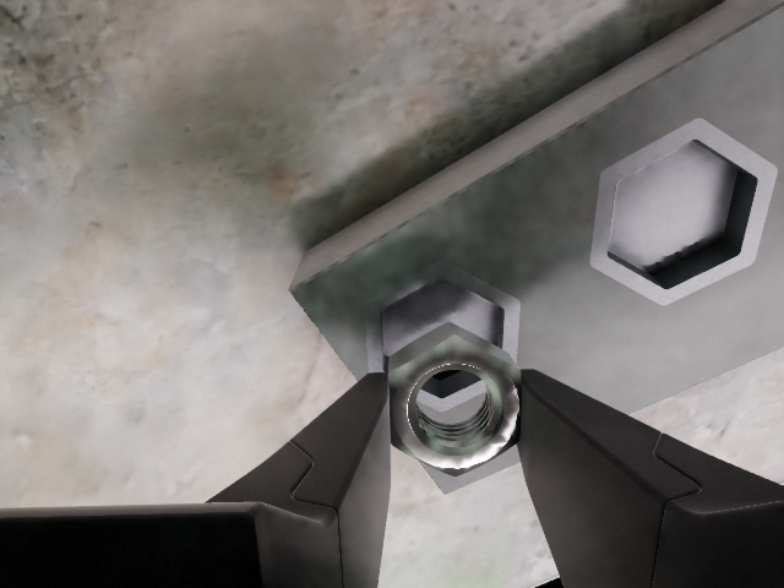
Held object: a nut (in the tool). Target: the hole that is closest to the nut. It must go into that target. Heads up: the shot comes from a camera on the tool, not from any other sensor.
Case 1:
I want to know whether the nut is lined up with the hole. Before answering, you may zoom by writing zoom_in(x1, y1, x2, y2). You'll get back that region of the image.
zoom_in(280, 230, 550, 500)
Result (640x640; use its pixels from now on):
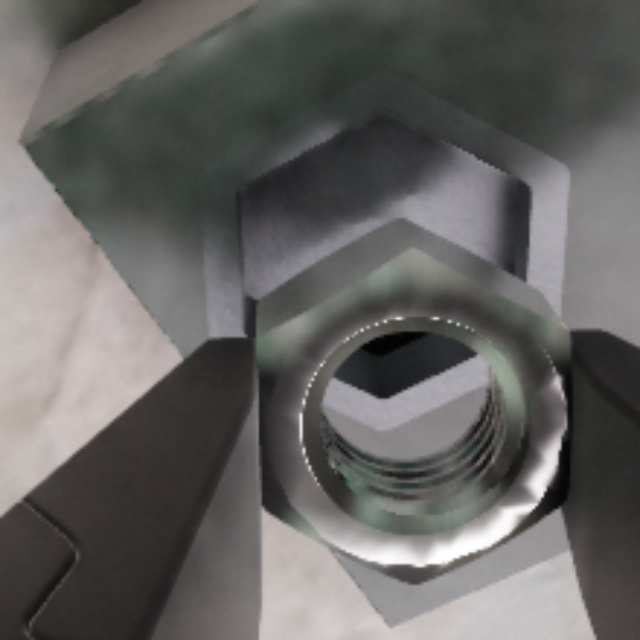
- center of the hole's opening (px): (383, 263)
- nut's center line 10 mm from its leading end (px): (412, 415)
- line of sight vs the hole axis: 31°
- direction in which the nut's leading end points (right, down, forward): [0.00, -0.18, 0.98]
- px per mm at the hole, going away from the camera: 9.0
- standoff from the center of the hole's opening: 17 mm
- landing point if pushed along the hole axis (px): (386, 264)
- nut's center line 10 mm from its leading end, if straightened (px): (409, 445)
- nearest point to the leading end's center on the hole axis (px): (396, 368)
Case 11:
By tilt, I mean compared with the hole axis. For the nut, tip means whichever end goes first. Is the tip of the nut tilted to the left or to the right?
The tip is tilted to the left.
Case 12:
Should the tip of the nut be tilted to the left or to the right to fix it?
The tip should be tilted to the right.
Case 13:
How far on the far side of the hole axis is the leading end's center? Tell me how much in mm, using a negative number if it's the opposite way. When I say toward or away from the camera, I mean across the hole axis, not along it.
0
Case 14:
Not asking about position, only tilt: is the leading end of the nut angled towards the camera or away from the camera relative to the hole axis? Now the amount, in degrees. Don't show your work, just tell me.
15° away
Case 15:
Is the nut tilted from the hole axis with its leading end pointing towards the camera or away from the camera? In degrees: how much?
15° away
